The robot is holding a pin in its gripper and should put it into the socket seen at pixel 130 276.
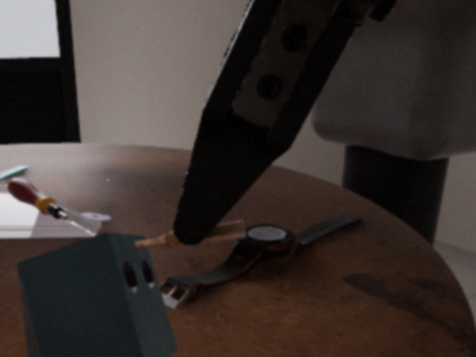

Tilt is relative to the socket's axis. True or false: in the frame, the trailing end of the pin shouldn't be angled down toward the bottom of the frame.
True

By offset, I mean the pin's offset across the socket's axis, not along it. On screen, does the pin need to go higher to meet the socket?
No

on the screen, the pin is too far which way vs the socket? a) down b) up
b

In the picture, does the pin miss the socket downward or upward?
It misses upward in the picture.

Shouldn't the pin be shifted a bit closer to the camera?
No

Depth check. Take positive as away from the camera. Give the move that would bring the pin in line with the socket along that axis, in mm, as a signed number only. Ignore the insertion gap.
+2.1

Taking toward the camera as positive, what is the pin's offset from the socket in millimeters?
2.1 mm

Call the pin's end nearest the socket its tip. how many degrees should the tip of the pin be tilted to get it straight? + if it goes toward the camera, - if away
-4°

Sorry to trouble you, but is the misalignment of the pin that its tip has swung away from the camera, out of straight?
No
